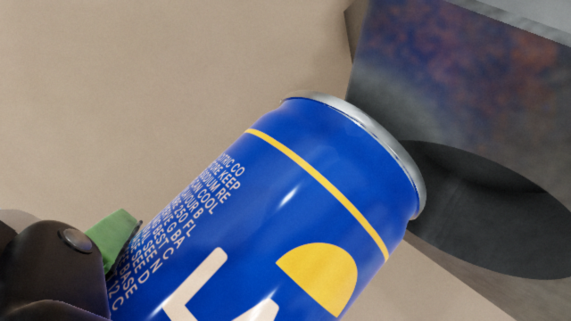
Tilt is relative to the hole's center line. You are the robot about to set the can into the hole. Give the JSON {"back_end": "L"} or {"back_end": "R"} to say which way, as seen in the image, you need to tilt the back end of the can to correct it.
{"back_end": "R"}

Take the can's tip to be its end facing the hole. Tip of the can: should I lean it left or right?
Left.

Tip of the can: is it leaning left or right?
Right.

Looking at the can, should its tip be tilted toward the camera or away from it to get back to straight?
away

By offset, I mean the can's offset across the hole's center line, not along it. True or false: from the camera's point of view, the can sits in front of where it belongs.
True

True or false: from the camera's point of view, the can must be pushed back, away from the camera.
True

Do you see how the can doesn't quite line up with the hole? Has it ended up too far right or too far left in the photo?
It's ended up too far left.

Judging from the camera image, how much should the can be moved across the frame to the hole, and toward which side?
32 mm toward the right

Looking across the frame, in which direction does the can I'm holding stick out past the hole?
To the left.
